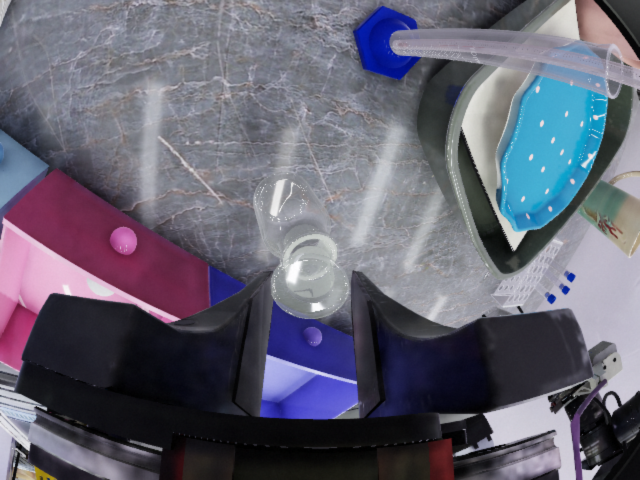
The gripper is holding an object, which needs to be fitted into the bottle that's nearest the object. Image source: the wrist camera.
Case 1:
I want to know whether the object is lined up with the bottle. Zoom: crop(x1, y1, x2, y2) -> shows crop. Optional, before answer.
crop(240, 210, 350, 320)
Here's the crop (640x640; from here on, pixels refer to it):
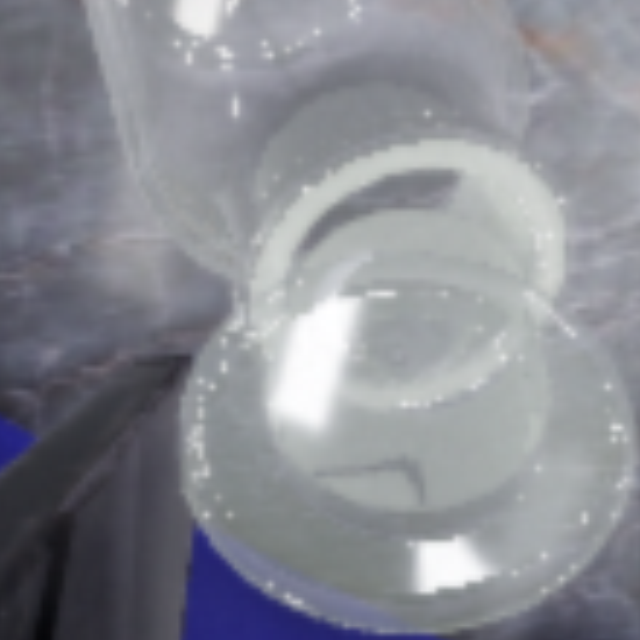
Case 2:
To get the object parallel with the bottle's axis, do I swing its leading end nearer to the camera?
Yes
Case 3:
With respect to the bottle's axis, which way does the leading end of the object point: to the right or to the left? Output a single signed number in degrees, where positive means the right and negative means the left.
14
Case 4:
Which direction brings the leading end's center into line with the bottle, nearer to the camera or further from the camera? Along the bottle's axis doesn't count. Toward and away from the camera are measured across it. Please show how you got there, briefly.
Leading end at [410, 314], bottle at [412, 281]
Gap along the axis ≈ 5.6 mm
Pushed straight in, it lands at [393, 279]
Its miss has a component of 10.1 px nearer to the camera
Scale that way ≈ 8.02 px/mm
Offset = 10.1 / 8.02 = 1.3 mm
Answer: Further
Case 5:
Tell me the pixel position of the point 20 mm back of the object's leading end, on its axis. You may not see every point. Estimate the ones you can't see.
[406, 441]
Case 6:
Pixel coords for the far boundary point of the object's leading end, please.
[449, 408]
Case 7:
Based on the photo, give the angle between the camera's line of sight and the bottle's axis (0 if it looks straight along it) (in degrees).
40 degrees
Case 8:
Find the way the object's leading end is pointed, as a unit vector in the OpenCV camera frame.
[-0.01, -0.46, 0.89]
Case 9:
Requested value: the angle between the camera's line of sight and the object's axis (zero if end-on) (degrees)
32 degrees
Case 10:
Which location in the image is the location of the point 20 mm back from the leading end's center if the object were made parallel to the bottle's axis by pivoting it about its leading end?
[476, 455]
